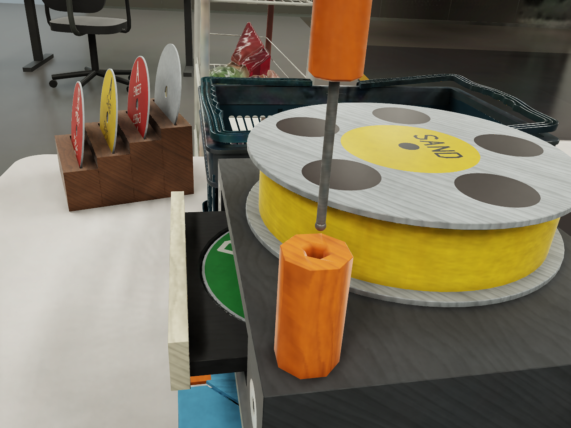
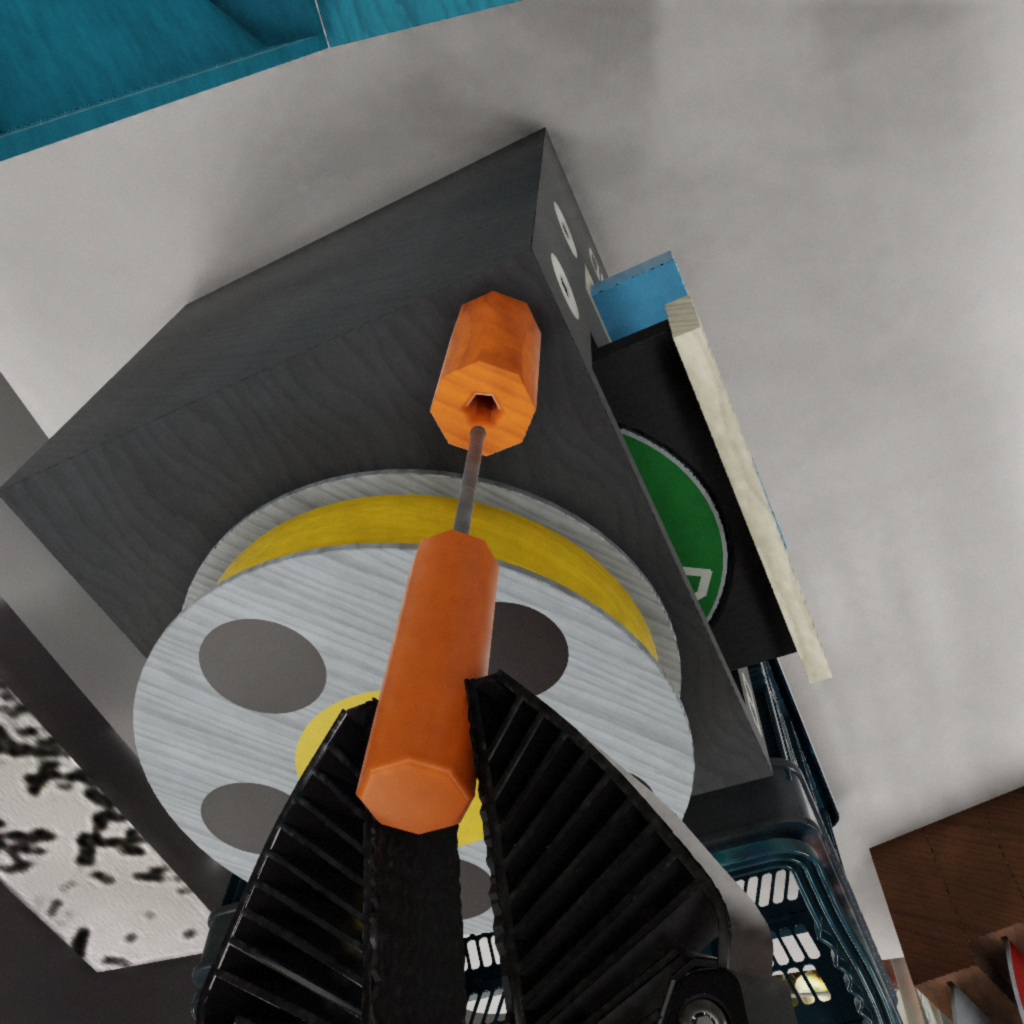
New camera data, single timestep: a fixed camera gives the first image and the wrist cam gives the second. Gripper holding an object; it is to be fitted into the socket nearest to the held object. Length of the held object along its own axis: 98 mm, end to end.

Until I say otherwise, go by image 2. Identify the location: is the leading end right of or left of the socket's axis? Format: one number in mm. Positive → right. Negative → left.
-0.1
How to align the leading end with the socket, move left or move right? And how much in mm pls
0.1 mm right
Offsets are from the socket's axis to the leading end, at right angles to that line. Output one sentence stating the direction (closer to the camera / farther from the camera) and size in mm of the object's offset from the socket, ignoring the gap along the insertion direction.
The object is 1.5 mm farther from the camera.
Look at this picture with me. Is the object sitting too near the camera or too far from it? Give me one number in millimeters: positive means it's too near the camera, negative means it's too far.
-1.5 mm
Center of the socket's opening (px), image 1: (316, 250)
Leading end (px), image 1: (320, 230)
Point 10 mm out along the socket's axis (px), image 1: (319, 223)
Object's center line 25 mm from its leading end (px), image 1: (327, 155)
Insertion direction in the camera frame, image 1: [-0.05, 0.89, 0.46]
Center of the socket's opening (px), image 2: (482, 410)
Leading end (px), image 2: (478, 430)
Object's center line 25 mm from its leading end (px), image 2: (468, 491)
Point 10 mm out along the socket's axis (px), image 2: (478, 431)
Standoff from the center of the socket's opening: 6.6 mm
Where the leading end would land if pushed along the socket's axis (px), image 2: (481, 416)
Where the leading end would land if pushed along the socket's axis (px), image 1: (318, 248)
